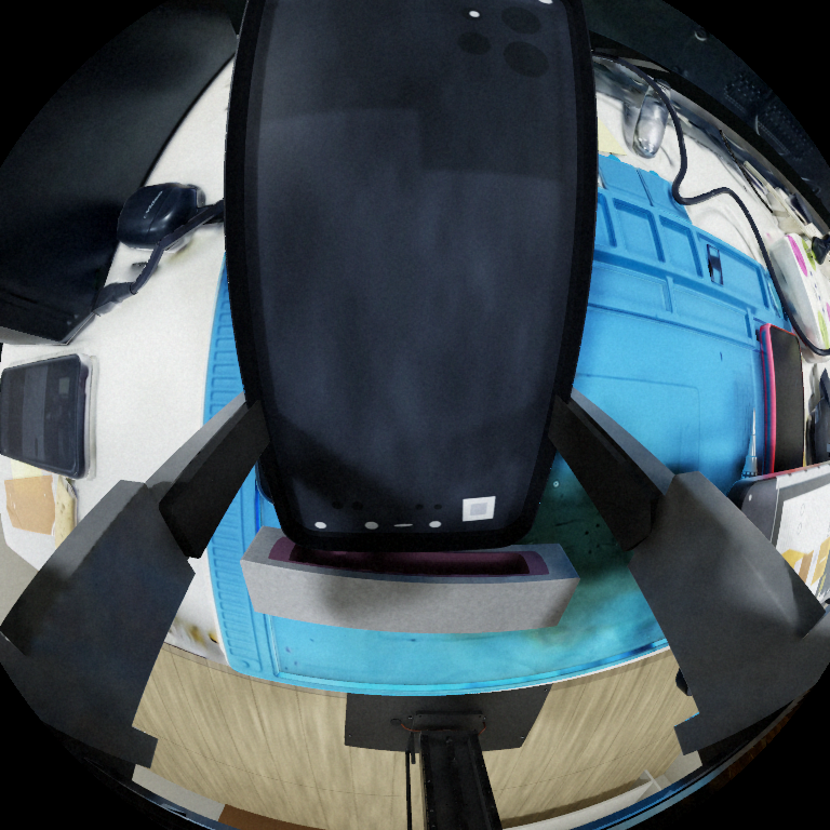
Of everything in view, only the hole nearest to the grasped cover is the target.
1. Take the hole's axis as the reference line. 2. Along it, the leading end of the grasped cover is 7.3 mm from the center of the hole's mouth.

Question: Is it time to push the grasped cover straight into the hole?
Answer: Not yet. Swing the grasped cover's tail end 3° right and 12° to the far side, pivoting on its leading end. Twist it 2° clockwise, as seen from its tail end. Shift the grasped cover 2 mm right. Then push it straight in.
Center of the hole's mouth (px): [411, 562]
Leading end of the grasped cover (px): [407, 544]
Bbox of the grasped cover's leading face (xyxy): [301, 531, 512, 550]
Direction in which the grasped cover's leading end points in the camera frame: [-0.02, 0.88, 0.47]
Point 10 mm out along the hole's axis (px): [413, 538]
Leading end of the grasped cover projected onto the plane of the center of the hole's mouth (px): [405, 561]
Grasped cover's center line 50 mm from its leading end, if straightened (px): [421, 385]
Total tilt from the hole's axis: 12°
